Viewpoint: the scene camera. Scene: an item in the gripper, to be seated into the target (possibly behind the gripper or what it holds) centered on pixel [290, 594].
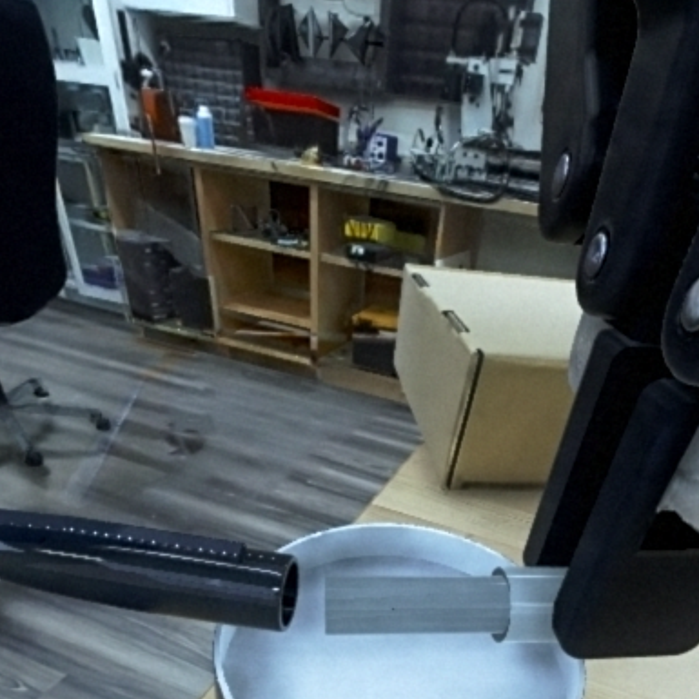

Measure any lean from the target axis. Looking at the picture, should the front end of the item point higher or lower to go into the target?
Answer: higher
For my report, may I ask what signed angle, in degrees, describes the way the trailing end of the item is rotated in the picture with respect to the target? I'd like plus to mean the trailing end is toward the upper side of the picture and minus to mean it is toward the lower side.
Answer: +8.8°
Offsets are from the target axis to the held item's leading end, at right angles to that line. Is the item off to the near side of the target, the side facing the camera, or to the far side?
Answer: near
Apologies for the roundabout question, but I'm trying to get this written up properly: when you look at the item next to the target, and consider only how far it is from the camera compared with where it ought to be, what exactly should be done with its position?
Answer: Move it farther from the camera
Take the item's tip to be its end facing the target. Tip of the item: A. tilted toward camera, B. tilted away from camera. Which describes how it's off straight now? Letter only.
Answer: A
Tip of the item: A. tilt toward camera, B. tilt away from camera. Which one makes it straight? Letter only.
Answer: B
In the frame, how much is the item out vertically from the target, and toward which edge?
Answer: 1 mm, toward the bottom edge
